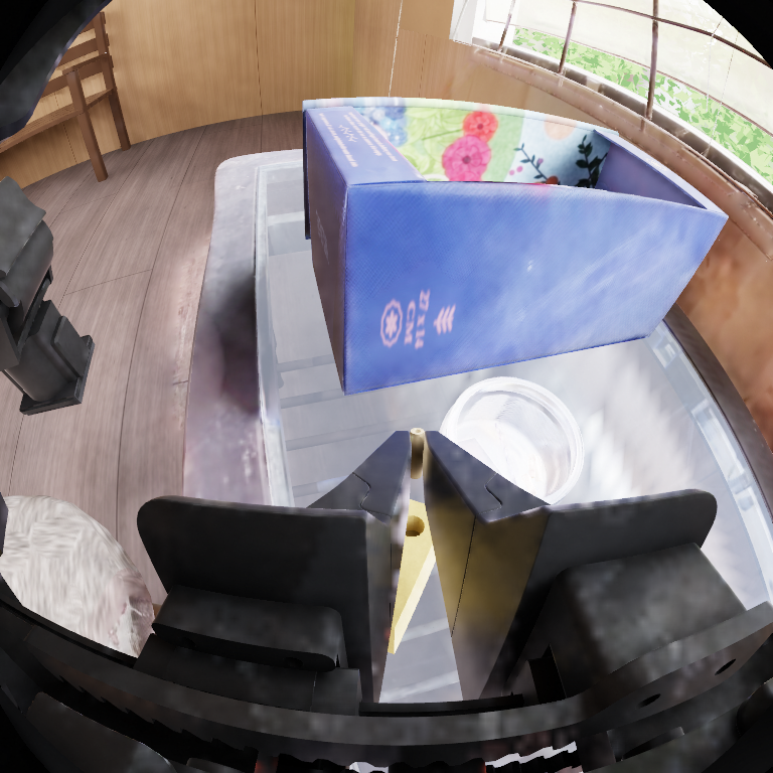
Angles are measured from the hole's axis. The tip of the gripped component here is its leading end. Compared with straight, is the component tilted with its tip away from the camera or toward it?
It's tilted with its tip toward the camera.

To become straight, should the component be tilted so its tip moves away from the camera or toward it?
It should be tilted so its tip moves away from the camera.
